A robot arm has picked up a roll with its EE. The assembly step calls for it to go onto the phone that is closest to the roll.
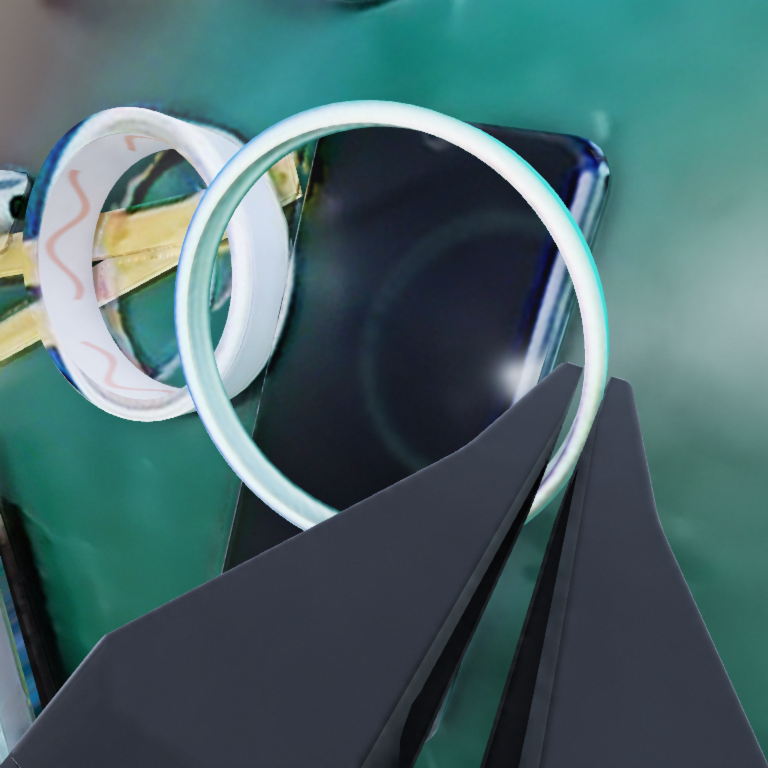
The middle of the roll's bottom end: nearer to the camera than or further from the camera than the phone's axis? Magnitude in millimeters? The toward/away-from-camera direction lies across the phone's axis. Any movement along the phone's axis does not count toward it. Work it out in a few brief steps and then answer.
Leading end at [374, 346], phone at [371, 430]
Gap along the axis ≈ 33.8 mm
Pushed straight on, it lands at [440, 346]
Its miss has a component of 80.7 px nearer to the camera
Scale that way ≈ 3.63 px/mm
Offset = 80.7 / 3.63 = 22.2 mm
Answer: 22.2 mm nearer
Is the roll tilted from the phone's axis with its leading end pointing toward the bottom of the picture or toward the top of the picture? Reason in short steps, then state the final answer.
Leading end at [374, 346]
10 mm back along its center line: [352, 360]
If it were straight, that would be at [347, 346]
The difference has a component of 14.0 px toward the bottom of the picture
At about 5.76 px/mm, that's 14.0 / 5.76 = 2.4 mm
Its rear end leans asin(2.4 / 10) = 14° that way, so its leading end points toward the top of the picture
Answer: up
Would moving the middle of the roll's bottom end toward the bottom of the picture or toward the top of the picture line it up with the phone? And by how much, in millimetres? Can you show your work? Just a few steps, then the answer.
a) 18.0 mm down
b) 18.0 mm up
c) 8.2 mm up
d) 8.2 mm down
Leading end at [374, 346], phone at [371, 430]
Gap along the axis ≈ 33.8 mm
Pushed straight on, it lands at [440, 346]
Its miss has a component of 72.3 px toward the top of the picture
Scale that way ≈ 4.01 px/mm
Offset = 72.3 / 4.01 = 18.0 mm
Answer: a
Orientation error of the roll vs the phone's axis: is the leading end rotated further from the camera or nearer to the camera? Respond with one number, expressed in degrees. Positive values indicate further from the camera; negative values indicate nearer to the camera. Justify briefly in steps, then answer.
If it were straight, the roll would be seen about 28° from end-on
It's seen about 27° from end-on
Its rear end leans 28 - 27 = 1° nearer to the camera, so its leading end points further from the camera
Answer: 1
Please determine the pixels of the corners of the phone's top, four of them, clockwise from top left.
[322, 102], [618, 139], [422, 764], [208, 623]
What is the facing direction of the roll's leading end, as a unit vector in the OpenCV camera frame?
[0.38, -0.29, 0.88]
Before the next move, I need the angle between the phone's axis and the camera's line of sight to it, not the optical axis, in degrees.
29
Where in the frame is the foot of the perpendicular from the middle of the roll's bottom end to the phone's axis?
[294, 451]
